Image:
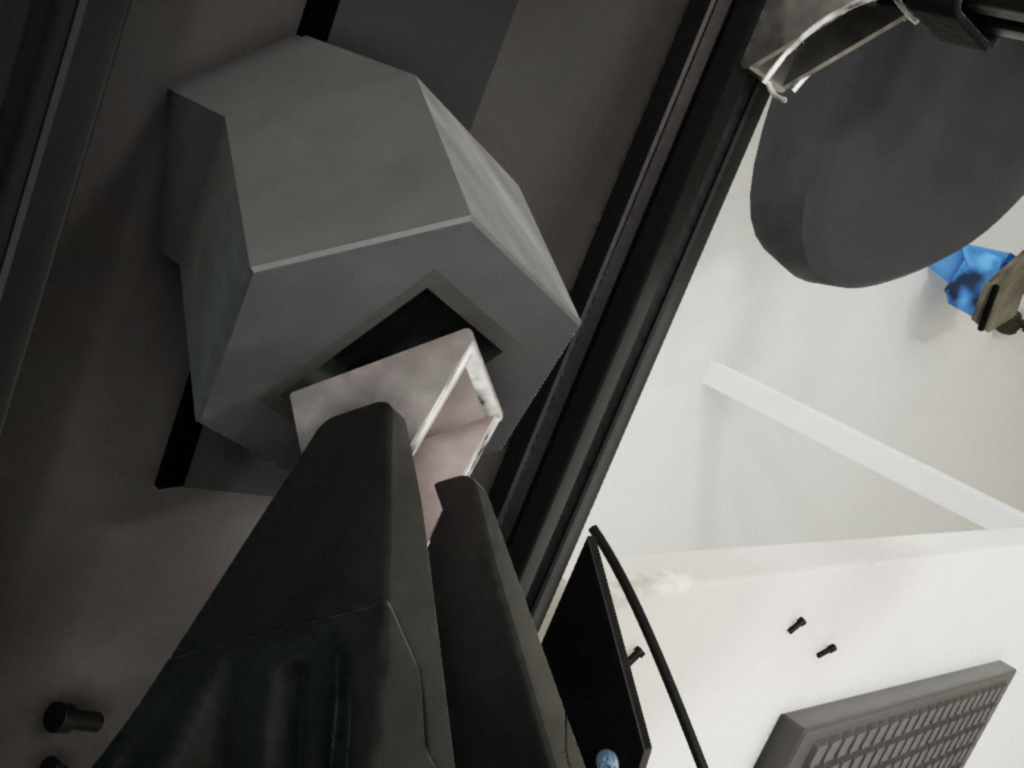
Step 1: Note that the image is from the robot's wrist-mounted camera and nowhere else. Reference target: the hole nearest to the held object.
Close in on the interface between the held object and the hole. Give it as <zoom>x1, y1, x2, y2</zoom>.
<zoom>210, 160, 610, 560</zoom>
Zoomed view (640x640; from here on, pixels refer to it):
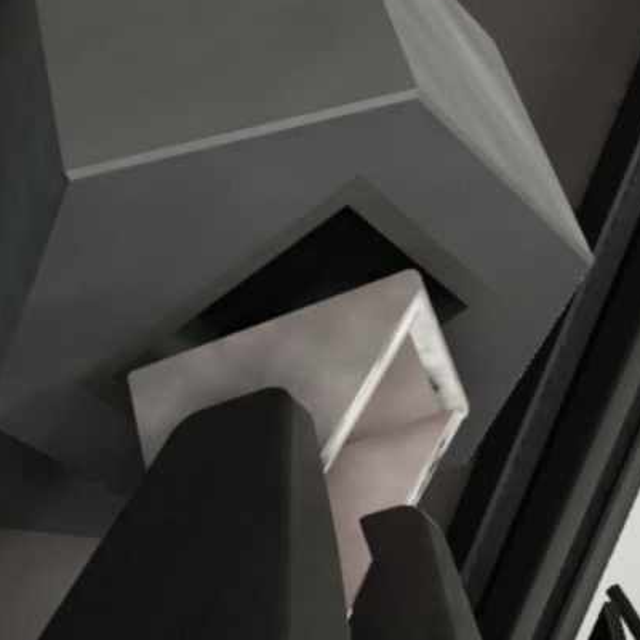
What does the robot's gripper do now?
Twist the held object 22° counterclockwise, as seen from its back end. Then push it straight in.
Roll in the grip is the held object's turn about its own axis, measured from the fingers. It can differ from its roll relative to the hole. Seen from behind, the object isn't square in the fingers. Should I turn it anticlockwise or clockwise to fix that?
anticlockwise
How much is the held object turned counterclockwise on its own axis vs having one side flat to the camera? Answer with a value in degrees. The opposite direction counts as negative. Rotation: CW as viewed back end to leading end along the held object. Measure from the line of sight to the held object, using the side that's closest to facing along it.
7
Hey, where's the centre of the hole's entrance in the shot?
(294, 341)
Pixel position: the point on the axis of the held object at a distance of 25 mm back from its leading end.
(366, 602)
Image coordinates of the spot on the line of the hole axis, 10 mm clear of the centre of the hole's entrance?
(315, 419)
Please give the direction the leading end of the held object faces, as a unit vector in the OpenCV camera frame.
[-0.28, -0.72, 0.64]
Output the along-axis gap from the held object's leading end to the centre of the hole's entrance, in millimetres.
5.2 mm
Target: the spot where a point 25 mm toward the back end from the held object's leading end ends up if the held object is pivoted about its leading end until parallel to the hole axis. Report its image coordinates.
(363, 602)
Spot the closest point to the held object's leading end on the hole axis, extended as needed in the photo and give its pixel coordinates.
(305, 381)
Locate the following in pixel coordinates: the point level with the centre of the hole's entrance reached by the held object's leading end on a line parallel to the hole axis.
(292, 342)
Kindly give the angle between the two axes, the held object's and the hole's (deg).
1°
